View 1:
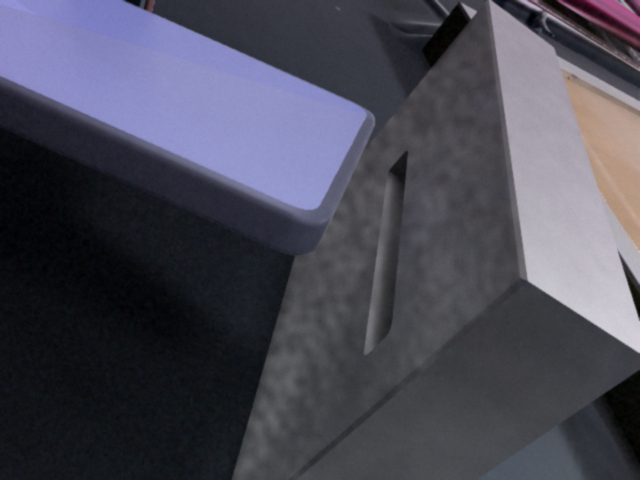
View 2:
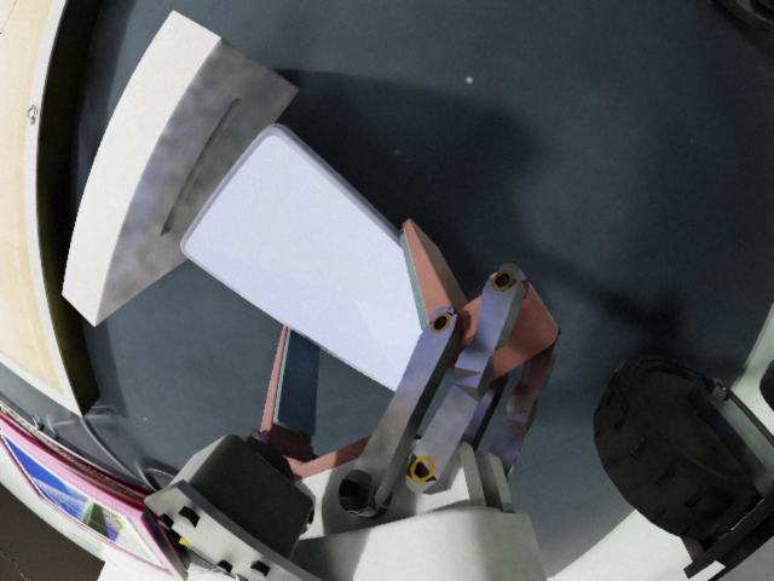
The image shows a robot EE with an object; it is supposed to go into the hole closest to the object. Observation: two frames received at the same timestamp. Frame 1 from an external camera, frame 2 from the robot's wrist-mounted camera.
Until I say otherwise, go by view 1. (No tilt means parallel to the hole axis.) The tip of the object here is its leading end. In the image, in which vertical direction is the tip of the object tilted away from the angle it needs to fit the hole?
Up
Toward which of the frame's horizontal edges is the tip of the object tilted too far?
Toward the top edge
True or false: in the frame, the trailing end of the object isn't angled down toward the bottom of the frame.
False
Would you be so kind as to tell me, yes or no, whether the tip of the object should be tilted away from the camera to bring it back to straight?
Yes
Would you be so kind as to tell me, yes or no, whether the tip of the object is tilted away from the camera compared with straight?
No
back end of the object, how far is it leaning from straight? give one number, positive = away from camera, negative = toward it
+13°
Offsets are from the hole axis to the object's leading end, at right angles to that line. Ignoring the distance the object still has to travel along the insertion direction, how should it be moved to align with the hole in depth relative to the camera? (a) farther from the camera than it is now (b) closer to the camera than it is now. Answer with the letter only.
a
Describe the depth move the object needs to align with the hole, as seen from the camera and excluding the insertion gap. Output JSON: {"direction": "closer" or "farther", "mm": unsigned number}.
{"direction": "farther", "mm": 9}
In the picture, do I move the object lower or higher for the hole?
Move it lower in the picture.
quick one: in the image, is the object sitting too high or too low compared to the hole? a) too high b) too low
a
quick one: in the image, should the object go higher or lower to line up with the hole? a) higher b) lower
b
